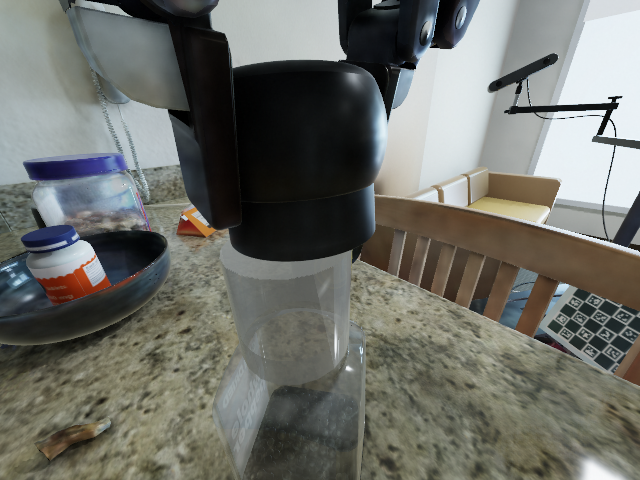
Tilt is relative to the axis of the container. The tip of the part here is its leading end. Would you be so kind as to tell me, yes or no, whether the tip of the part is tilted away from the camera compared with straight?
No

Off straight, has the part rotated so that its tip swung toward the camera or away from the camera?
Toward the camera

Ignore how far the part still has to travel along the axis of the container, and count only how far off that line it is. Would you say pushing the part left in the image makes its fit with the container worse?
No

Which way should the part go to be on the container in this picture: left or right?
left

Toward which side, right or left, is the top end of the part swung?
left

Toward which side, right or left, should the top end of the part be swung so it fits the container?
right

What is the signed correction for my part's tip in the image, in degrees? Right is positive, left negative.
-2.0°

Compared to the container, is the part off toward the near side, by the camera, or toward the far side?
Toward the far side, 4.3 mm.

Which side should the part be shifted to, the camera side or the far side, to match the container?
The camera side, 4.3 mm.
